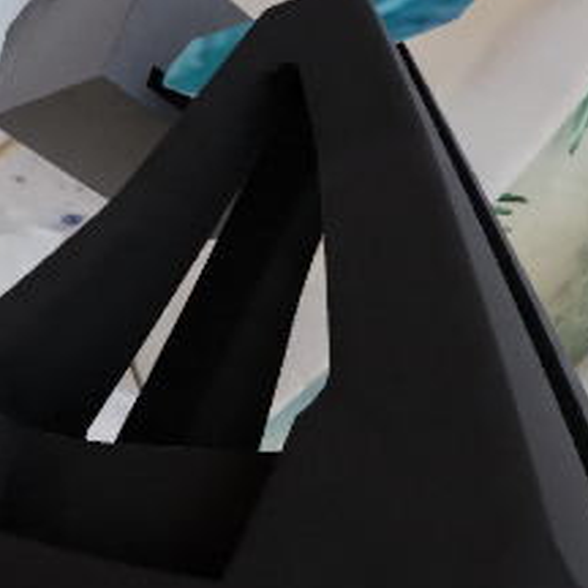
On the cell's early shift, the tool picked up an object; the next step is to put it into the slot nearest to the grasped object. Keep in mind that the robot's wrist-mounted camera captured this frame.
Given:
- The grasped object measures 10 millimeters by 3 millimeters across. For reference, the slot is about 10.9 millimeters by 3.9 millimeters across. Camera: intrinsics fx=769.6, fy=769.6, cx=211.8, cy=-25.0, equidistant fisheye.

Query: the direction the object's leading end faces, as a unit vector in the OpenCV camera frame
[-0.78, 0.30, 0.55]

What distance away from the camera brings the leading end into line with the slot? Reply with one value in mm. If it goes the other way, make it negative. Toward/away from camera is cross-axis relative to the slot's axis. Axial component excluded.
+2

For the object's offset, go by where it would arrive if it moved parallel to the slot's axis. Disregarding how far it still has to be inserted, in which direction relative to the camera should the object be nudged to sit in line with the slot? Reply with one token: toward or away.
away

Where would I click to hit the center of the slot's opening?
[175, 94]

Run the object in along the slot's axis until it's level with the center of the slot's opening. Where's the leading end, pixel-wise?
[160, 83]

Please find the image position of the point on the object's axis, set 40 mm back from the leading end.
[407, 7]

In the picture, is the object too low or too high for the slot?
It's too high in the picture.

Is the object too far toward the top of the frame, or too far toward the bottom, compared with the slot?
Too far toward the top

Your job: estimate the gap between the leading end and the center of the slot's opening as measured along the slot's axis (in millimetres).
2 mm

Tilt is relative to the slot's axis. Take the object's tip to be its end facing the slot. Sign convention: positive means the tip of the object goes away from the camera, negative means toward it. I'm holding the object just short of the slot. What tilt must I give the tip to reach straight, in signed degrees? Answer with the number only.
10.8

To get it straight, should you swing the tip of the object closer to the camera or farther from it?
farther

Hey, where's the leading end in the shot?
[167, 80]
